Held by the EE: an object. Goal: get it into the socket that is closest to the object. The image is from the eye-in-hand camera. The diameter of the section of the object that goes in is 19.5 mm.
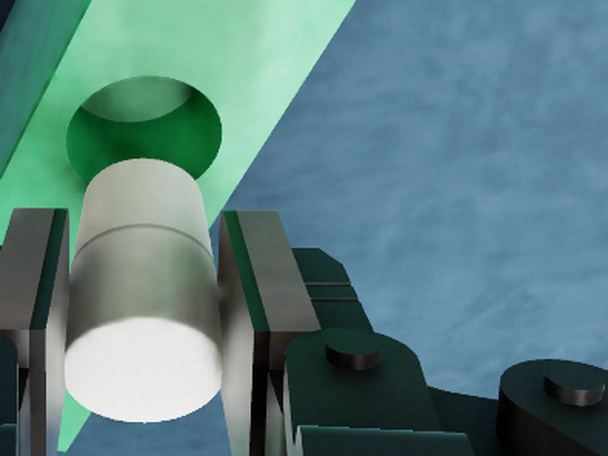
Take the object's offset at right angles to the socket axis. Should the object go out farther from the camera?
No

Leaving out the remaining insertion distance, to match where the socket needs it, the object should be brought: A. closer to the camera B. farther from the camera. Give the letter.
A

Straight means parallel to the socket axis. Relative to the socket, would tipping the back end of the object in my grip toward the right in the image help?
Yes

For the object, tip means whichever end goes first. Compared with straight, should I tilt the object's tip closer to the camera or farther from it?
Farther from the camera.

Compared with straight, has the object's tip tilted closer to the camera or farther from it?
Closer to the camera.

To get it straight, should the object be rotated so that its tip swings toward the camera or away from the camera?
Away from the camera

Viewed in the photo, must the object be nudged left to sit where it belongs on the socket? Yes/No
No

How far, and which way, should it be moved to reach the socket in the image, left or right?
1 mm right

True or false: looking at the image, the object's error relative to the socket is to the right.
False
